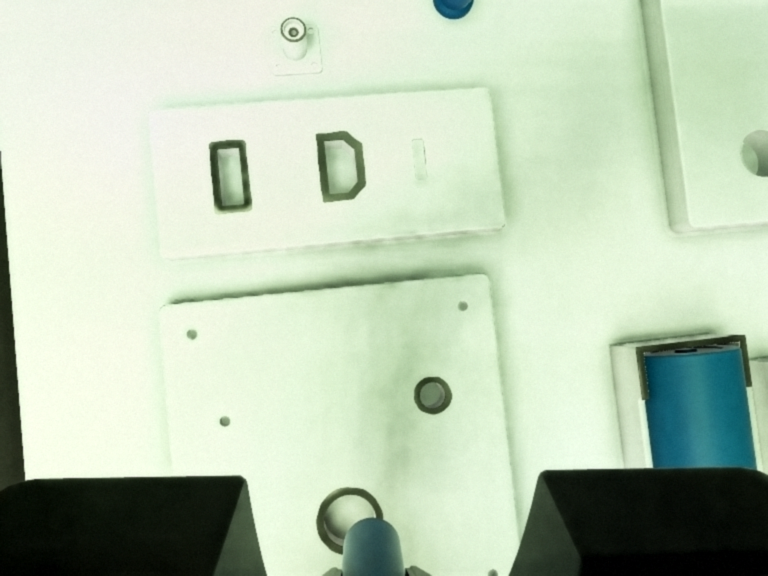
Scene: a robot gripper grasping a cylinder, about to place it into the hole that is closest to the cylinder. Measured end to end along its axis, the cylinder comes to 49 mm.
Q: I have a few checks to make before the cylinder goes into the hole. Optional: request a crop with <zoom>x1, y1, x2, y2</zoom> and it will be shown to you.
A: <zoom>320, 426, 470, 576</zoom>
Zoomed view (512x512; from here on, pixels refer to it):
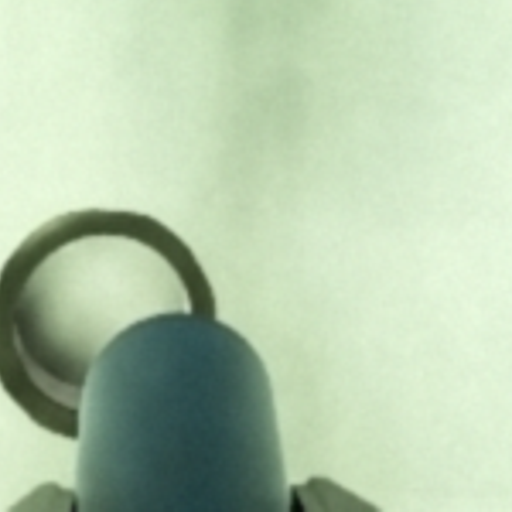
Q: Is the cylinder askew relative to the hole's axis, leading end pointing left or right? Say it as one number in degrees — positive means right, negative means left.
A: 4
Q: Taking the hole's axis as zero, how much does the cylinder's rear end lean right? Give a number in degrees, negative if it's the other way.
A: -4
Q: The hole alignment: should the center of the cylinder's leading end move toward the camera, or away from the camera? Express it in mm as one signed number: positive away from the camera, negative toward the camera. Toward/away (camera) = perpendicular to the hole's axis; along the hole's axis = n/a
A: 0.9
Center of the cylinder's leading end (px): (177, 408)
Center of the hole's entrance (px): (103, 325)
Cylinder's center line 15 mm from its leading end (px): (180, 481)
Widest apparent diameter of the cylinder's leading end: 197 px
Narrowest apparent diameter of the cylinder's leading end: 192 px
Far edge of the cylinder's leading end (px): (196, 504)
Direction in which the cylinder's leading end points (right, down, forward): [-0.03, 0.04, 1.00]
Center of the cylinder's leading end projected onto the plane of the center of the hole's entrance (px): (152, 303)
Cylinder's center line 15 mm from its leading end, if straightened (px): (194, 476)
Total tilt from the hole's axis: 4 deg
